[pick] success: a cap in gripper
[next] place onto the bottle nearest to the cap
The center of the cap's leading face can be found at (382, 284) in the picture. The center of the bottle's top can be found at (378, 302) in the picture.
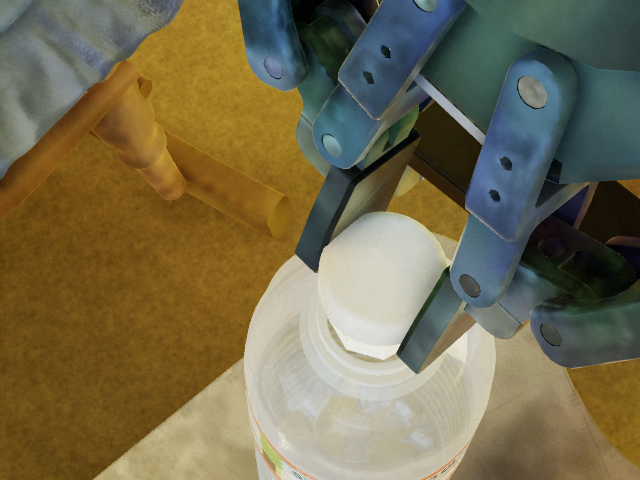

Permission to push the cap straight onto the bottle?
Yes. It's lined up and straight, so push it straight on.
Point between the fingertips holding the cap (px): (385, 288)
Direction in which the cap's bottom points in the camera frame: [0.01, 0.33, 0.94]
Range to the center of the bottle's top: 37.6 cm
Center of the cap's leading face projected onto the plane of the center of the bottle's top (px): (379, 302)
